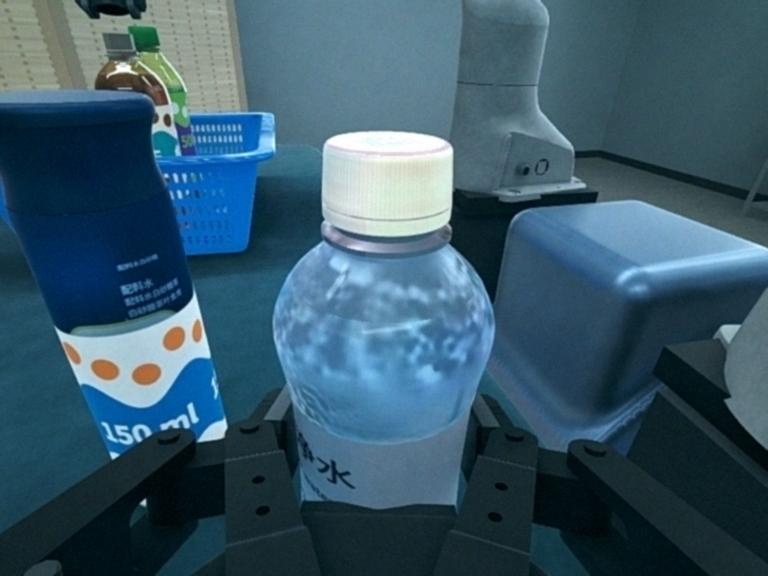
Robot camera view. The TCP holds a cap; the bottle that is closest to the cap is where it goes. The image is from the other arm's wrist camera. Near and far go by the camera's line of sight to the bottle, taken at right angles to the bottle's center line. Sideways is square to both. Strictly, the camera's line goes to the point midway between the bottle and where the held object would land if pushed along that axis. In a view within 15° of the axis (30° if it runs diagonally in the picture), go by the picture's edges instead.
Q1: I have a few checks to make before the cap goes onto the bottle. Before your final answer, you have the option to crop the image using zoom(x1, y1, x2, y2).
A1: zoom(60, 0, 160, 100)
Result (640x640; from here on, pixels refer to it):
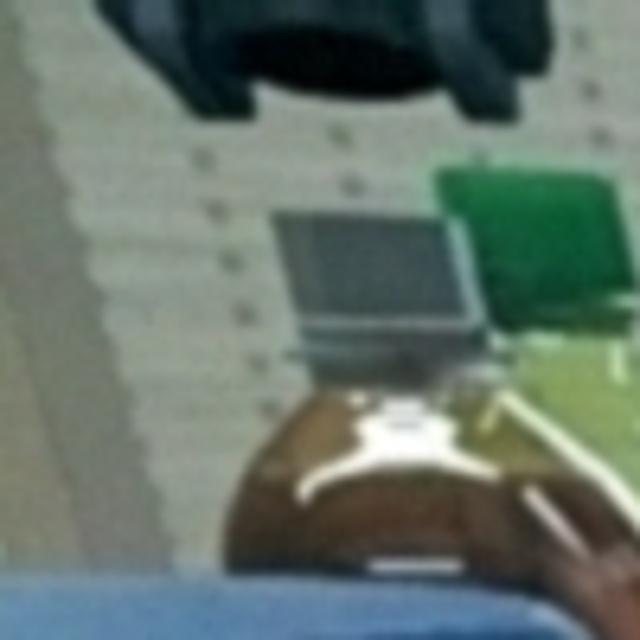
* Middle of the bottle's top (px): (366, 216)
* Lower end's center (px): (333, 63)
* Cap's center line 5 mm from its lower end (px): (325, 24)
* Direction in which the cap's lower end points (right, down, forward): [0.07, 0.96, 0.26]
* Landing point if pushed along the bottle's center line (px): (371, 217)
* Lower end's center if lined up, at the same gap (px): (327, 60)

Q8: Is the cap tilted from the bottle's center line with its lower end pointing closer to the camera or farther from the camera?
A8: Closer

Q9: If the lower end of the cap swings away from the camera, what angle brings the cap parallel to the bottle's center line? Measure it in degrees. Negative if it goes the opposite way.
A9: 15.3

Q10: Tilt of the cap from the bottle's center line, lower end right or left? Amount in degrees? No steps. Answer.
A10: Left, 2.0°
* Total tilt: 15.5°
